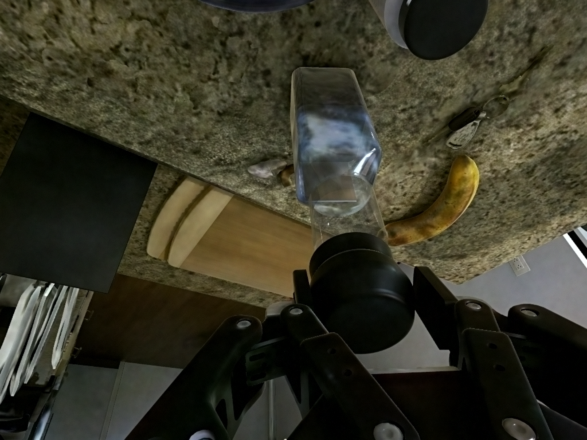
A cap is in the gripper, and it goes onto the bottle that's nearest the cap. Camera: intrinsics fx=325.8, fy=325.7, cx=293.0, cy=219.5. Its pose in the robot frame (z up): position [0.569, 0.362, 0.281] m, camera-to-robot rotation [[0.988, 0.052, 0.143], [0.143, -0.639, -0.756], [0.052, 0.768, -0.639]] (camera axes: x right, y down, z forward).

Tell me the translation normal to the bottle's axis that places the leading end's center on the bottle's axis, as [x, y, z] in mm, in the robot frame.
[1.9, 0.7, 0.0]

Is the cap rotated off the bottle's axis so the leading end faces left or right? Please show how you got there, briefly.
Leading end at [350, 266]
30 mm back along its center line: [361, 306]
If it were straight, that would be at [360, 316]
The difference has a component of 2.8 px right
At about 2.02 px/mm, that's 2.8 / 2.02 = 1.4 mm
Its tail end leans asin(1.4 / 30) = 3° that way, so its leading end points left
Answer: Left

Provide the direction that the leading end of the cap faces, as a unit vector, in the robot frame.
[0.07, -0.29, -0.95]

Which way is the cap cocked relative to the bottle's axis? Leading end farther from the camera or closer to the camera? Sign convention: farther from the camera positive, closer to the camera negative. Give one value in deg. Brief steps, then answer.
If it were straight, the cap would be seen about 59° from end-on
It's seen about 42° from end-on
Its tail end leans 59 - 42 = 17° closer to the camera, so its leading end points farther from the camera
Answer: 17

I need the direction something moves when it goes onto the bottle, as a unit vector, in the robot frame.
[0.00, 0.00, -1.00]
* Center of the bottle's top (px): [351, 248]
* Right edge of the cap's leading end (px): [393, 257]
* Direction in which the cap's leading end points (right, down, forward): [-0.02, -0.54, 0.84]
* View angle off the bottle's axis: 57°
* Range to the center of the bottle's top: 19.6 cm
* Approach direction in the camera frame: [-0.05, -0.77, 0.64]
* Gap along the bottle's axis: 11.5 mm
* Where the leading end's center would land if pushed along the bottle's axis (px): [347, 249]
